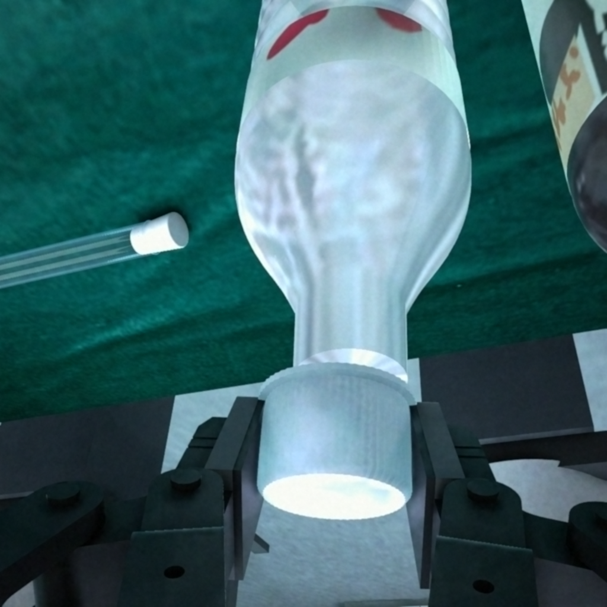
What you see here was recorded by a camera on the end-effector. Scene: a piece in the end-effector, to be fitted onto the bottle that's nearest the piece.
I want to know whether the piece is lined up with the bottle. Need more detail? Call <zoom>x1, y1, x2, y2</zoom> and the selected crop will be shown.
<zoom>160, 270, 430, 540</zoom>
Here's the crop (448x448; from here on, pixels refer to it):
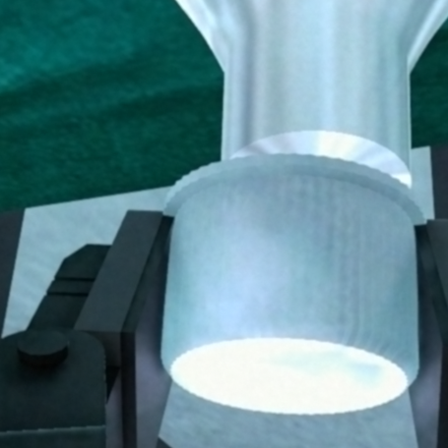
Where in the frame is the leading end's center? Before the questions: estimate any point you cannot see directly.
(294, 215)
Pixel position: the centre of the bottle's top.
(315, 185)
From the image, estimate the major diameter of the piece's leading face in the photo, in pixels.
261 px
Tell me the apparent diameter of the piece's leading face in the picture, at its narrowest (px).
114 px
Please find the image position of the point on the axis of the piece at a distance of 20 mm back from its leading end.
(288, 363)
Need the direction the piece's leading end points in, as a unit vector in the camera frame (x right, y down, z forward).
[0.06, -0.83, 0.55]
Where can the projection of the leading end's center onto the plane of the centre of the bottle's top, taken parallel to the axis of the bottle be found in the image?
(294, 179)
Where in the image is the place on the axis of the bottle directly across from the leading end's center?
(315, 222)
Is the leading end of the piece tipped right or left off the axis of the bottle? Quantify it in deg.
right, 1 deg
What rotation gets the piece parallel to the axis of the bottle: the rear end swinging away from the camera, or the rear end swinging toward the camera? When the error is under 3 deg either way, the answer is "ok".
toward
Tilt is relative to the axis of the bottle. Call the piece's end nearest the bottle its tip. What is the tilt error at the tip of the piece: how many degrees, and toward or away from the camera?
4° toward the camera
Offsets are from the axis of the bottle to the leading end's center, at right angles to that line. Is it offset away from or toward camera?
Toward
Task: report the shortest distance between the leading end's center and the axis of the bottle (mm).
3 mm
